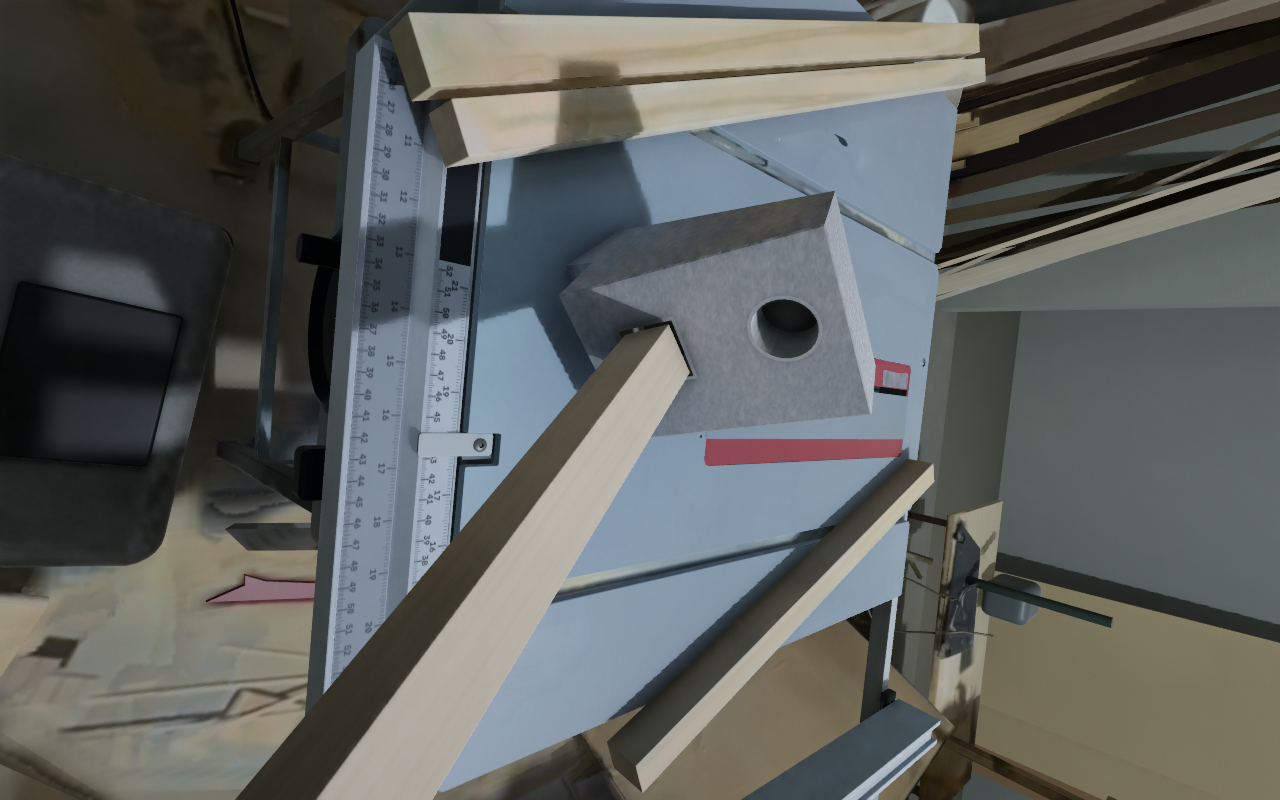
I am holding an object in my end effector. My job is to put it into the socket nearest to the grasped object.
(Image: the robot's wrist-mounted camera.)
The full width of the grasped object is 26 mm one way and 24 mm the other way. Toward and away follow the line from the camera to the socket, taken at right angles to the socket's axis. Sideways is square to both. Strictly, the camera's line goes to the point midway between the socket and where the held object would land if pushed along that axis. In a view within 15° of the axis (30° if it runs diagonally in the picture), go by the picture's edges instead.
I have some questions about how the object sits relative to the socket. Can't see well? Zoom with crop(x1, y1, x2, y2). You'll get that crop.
crop(570, 260, 760, 450)
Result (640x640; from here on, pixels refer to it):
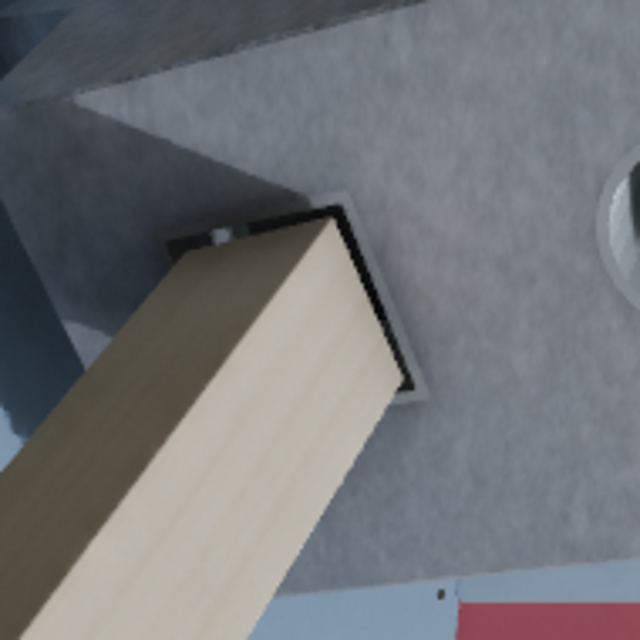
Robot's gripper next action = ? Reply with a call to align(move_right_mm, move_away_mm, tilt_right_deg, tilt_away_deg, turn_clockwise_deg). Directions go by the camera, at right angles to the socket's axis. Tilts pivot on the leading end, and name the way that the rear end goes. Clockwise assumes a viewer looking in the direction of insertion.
align(-0.4, 2.1, 2, 0, 2)
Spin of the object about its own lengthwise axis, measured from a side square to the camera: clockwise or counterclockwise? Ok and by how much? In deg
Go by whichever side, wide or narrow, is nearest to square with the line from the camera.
clockwise, 35.8°
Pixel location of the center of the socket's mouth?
(290, 315)
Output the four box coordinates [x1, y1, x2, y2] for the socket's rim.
[164, 203, 416, 417]
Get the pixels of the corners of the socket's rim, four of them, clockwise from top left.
(164, 241), (341, 203), (416, 390), (244, 417)
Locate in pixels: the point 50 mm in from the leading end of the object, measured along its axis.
(145, 522)
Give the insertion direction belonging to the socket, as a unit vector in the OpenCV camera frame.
[0.35, -0.57, 0.74]
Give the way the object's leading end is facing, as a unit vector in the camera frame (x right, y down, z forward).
[0.38, -0.56, 0.74]
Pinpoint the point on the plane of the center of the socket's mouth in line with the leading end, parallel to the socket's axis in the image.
(299, 307)
